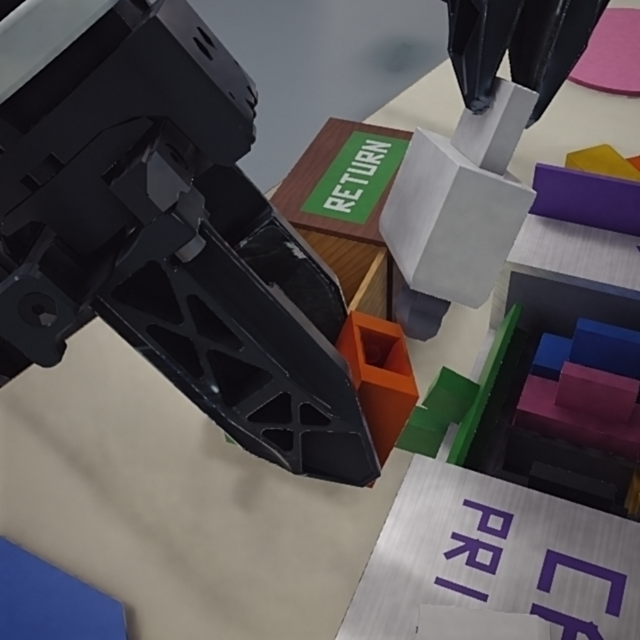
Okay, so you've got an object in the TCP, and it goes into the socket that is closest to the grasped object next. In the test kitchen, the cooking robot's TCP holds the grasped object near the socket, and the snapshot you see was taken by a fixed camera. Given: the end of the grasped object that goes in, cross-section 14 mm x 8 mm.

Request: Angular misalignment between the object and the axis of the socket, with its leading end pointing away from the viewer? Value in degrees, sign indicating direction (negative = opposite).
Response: -5.8
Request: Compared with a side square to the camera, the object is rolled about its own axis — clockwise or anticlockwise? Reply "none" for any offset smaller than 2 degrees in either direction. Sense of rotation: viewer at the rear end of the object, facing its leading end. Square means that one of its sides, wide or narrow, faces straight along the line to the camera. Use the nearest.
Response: Anticlockwise
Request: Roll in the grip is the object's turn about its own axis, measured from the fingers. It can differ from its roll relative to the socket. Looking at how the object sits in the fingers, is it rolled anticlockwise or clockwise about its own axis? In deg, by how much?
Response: Clockwise, 0.3 degrees
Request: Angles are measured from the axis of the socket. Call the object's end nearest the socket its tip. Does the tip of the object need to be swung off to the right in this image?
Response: No.
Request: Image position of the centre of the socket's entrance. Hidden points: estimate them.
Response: [382, 351]
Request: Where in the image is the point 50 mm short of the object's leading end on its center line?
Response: [499, 125]
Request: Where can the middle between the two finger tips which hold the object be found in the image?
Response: [500, 113]
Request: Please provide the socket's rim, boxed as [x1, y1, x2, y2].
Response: [359, 327, 407, 375]
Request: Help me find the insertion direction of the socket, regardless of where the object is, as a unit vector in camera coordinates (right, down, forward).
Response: [-0.37, 0.82, 0.43]
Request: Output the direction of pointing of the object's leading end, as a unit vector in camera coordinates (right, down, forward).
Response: [-0.34, 0.88, 0.33]
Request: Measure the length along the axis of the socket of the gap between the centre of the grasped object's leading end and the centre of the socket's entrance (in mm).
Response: 7.4 mm
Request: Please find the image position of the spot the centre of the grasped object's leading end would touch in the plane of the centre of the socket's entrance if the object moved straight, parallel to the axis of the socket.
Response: [397, 355]
